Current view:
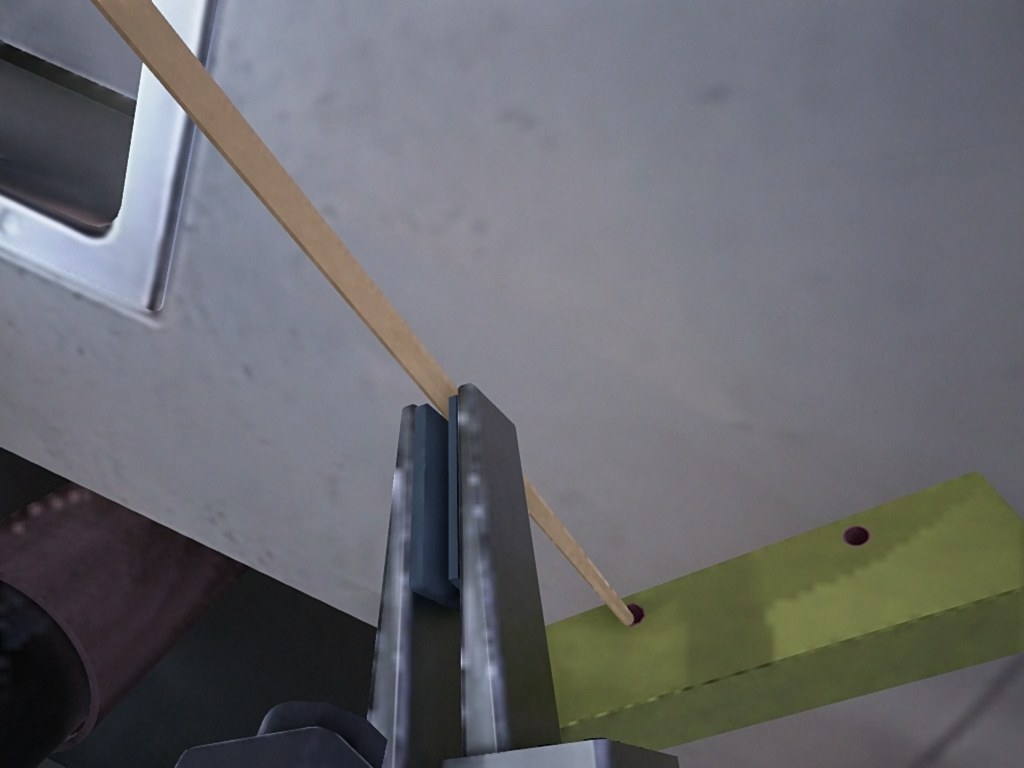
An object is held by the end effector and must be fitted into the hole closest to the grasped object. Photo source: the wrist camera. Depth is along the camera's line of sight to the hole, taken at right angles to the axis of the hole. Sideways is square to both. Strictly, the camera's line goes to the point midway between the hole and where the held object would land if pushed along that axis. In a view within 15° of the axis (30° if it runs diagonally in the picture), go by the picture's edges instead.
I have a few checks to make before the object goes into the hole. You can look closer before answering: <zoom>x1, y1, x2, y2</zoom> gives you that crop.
<zoom>560, 560, 660, 660</zoom>
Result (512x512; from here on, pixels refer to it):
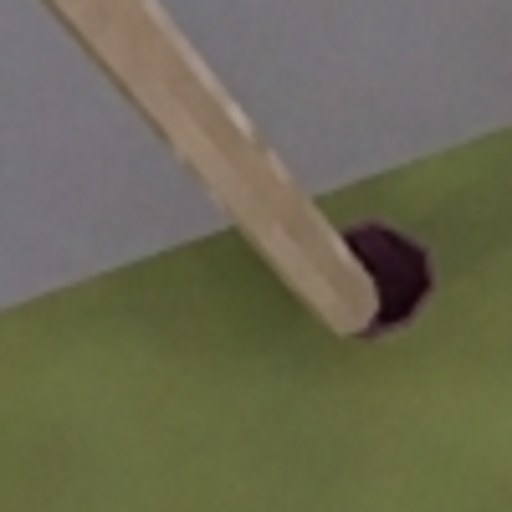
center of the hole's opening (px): [379, 275]
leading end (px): [346, 296]
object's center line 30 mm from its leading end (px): [170, 80]
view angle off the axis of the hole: 41 degrees
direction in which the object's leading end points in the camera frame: [0.47, 0.67, 0.58]
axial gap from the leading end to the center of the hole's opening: 1.4 mm
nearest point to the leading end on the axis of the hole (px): [370, 263]
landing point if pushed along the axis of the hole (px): [355, 307]
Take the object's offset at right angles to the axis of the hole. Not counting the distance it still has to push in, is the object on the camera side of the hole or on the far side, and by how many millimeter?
On the camera side, 0.8 mm.
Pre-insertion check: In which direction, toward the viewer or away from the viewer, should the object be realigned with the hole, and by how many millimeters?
Away from the viewer, 0.8 mm
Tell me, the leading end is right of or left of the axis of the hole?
left
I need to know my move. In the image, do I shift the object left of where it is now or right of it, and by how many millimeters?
Right of it, 2.6 mm
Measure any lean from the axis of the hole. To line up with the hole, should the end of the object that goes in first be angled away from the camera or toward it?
toward
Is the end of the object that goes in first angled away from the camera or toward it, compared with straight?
away
